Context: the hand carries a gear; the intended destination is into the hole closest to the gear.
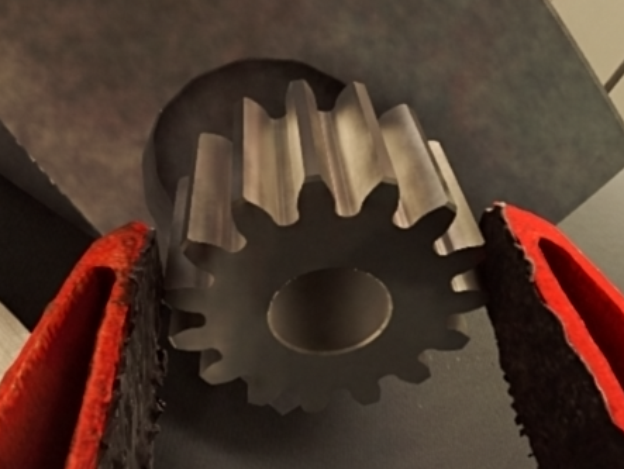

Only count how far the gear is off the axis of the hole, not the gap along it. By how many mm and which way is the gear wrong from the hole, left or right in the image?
7.6 mm right

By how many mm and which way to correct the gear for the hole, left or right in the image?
7.6 mm left

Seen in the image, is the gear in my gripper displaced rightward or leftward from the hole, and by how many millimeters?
Rightward, 7.6 mm

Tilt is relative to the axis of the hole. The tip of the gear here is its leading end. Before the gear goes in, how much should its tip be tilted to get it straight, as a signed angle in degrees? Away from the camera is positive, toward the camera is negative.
+13°
